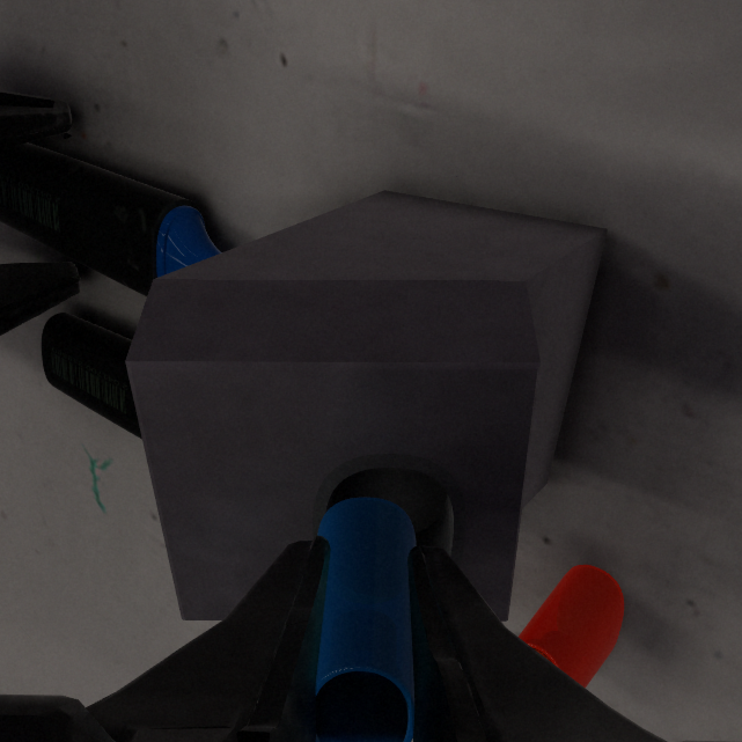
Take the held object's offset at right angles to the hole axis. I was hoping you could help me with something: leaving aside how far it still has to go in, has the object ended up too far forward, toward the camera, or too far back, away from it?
forward
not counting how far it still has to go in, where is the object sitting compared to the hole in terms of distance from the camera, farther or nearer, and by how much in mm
nearer, 4.0 mm
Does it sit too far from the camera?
No.
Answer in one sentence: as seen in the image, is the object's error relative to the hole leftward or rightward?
Its error is leftward.
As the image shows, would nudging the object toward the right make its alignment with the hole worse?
No
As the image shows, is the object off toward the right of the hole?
No
